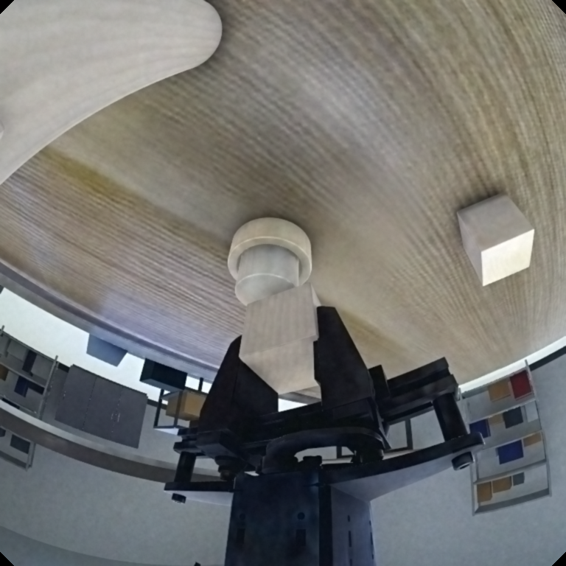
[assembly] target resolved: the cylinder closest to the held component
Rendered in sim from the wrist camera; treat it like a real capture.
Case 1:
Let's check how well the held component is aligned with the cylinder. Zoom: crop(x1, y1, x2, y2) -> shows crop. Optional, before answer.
crop(210, 260, 390, 440)
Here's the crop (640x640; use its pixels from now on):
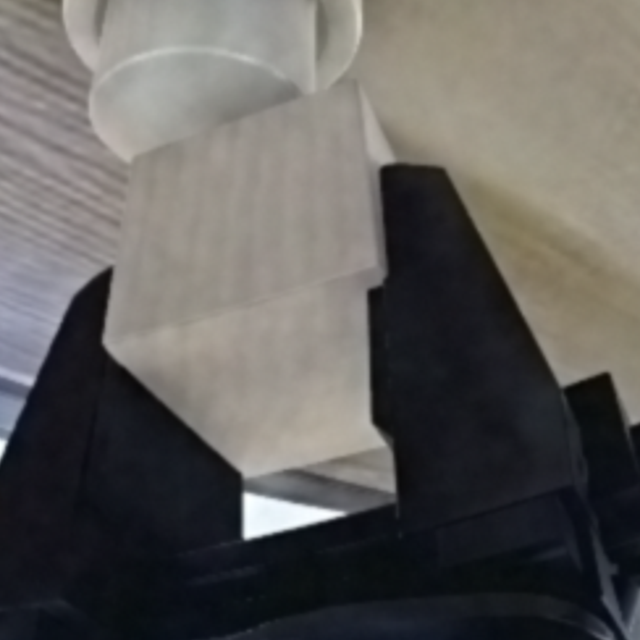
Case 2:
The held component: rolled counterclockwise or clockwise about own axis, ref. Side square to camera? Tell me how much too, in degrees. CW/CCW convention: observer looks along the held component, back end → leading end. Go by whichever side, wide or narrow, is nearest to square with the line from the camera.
counterclockwise, 22°
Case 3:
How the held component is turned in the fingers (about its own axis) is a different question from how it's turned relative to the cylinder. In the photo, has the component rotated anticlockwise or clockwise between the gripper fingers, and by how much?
It has rotated 5° clockwise between the fingers.
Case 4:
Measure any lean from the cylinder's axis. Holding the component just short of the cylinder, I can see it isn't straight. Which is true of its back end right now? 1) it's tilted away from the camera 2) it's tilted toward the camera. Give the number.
2
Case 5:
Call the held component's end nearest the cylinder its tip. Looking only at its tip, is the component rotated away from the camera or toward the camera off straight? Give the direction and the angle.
Away from the camera, 15°
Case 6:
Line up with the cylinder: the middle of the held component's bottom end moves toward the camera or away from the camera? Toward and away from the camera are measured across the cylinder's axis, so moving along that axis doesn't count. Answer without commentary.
toward
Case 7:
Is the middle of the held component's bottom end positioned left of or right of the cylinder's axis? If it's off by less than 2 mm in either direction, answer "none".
right
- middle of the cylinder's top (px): (200, 124)
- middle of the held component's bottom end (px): (288, 201)
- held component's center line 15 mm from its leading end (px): (291, 289)
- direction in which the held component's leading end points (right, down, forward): [0.01, -0.58, 0.81]
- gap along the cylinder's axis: 0.0085 m
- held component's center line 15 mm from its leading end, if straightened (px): (285, 308)
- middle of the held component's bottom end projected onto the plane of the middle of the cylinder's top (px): (290, 146)
